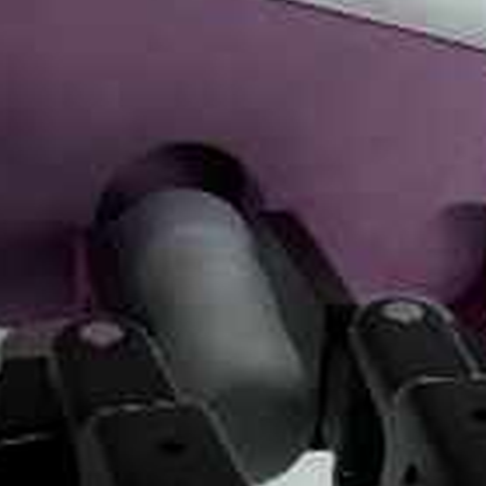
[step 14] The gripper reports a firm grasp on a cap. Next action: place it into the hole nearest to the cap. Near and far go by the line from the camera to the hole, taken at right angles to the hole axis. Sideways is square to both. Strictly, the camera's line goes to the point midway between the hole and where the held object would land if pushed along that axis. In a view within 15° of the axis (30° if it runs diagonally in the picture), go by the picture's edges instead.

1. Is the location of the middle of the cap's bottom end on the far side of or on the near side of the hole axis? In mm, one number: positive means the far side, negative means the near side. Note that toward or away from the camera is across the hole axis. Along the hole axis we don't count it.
4.2

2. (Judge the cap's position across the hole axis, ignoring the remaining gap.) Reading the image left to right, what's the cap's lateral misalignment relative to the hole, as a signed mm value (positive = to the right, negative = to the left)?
-3.1 mm

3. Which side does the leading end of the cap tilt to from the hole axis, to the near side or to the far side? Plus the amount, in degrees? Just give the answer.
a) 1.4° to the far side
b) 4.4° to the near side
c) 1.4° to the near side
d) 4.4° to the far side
b

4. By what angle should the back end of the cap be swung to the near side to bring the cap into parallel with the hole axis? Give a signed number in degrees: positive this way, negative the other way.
4.4

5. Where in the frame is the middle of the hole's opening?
(181, 227)

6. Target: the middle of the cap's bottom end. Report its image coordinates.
(175, 259)

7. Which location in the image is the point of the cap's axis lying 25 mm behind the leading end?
(205, 333)

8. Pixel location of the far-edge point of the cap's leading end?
(203, 319)

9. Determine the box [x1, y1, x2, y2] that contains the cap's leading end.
[99, 187, 249, 327]

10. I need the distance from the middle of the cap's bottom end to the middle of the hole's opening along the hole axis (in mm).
1.0

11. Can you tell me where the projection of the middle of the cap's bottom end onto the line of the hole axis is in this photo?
(182, 229)

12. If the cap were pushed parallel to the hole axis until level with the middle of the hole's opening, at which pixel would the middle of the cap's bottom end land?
(174, 257)

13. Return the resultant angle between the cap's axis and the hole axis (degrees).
4.5
